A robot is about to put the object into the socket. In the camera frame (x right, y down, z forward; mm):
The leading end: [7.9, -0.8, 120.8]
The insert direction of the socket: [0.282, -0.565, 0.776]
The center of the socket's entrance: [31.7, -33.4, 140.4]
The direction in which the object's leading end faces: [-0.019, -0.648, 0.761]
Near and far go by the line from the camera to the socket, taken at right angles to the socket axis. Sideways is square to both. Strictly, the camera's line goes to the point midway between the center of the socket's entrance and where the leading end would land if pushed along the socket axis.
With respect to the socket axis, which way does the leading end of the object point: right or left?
Left
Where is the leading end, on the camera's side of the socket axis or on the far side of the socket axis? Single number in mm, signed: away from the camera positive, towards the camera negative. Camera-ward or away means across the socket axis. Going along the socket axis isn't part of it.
17.2
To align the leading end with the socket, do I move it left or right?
Right
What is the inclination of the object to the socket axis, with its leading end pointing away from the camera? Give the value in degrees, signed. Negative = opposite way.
-0.7
